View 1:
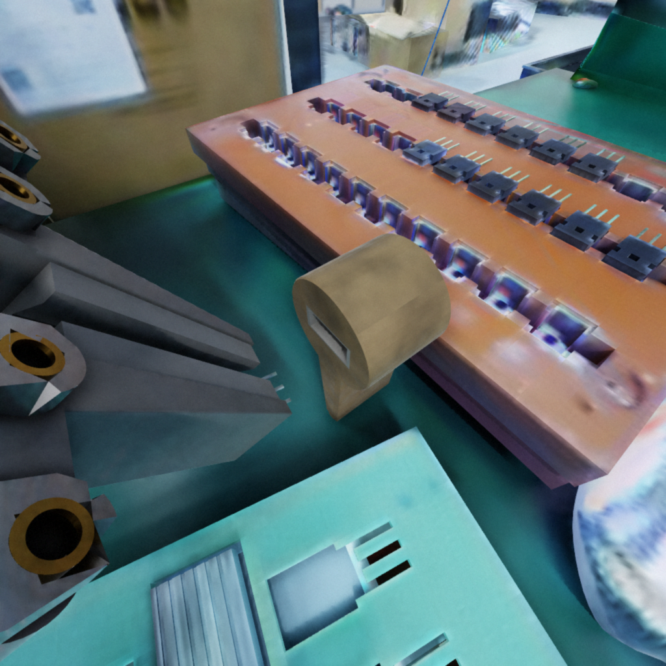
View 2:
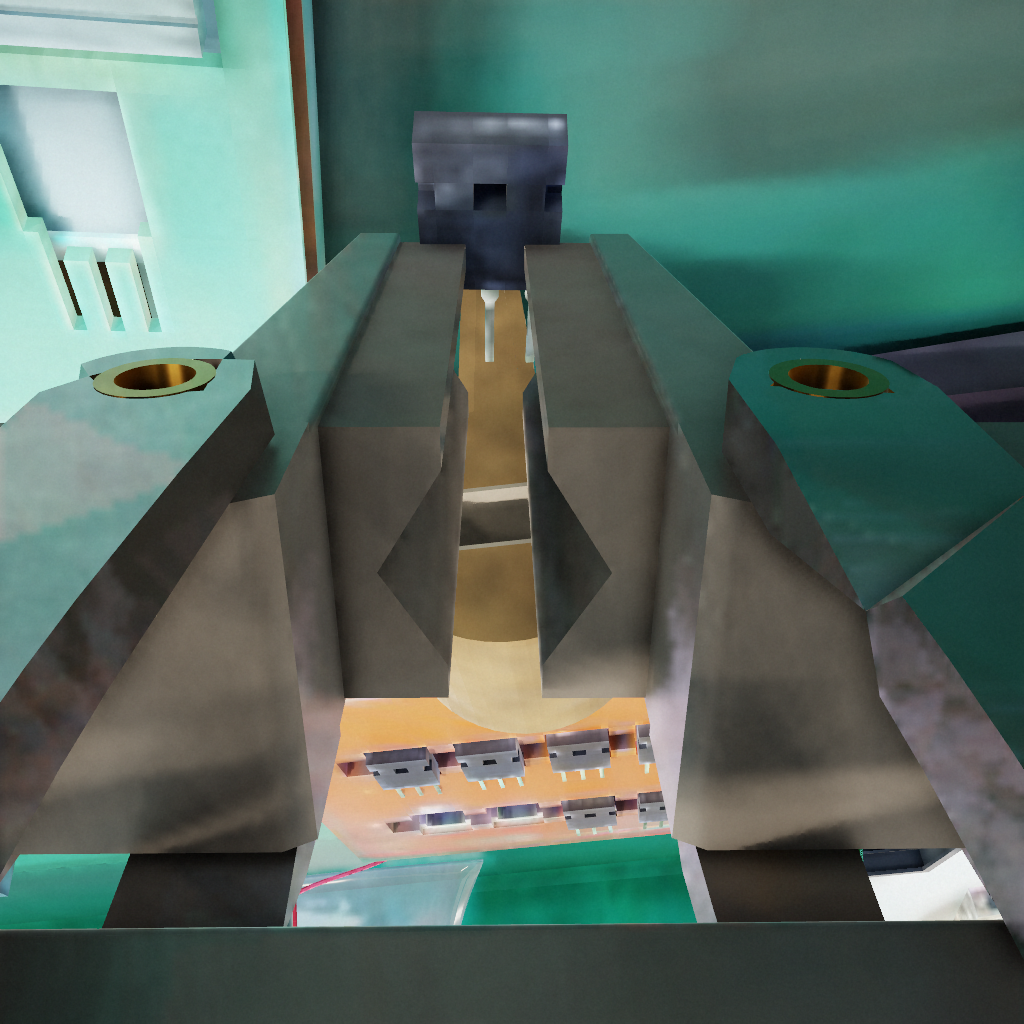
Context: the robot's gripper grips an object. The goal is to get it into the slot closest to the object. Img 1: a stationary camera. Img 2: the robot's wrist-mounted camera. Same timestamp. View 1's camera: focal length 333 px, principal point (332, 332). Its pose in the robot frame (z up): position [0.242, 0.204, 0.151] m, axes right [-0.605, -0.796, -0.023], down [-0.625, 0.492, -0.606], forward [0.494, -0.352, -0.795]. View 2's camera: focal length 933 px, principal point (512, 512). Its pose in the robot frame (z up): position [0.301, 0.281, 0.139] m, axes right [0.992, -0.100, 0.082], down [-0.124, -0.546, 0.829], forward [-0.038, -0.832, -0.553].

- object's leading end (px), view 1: (283, 386)
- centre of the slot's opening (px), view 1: (327, 336)
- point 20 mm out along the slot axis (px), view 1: (273, 369)
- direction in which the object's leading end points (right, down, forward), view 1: [0.86, -0.38, 0.34]
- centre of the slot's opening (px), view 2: (506, 514)
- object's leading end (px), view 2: (489, 360)
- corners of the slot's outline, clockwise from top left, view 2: (437, 495), (571, 481), (578, 533), (438, 548)
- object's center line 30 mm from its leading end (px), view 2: (490, 180)
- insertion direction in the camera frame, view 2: [0.10, 0.55, 0.83]
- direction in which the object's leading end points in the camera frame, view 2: [-0.02, 0.51, 0.86]
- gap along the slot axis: 18.4 mm
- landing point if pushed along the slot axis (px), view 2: (504, 442)
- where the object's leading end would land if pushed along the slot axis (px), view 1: (327, 357)

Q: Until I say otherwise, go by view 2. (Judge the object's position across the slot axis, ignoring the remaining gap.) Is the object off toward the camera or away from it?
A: away

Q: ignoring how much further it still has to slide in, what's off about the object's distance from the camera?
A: it's too far

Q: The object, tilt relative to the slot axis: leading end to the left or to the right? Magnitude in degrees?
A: left, 7 deg

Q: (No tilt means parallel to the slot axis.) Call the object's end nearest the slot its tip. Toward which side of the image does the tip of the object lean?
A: Left

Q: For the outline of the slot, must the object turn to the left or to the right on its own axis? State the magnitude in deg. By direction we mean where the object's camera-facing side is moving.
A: right, 4 deg

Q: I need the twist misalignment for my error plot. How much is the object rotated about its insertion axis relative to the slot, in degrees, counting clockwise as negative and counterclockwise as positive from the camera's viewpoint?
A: -4°

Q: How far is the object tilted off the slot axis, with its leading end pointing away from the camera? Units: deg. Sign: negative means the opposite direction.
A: 4

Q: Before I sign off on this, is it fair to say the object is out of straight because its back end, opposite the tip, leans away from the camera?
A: No

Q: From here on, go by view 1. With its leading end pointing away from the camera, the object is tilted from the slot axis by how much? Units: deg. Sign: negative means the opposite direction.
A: -1

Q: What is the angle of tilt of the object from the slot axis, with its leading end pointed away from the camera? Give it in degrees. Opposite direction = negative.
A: -1
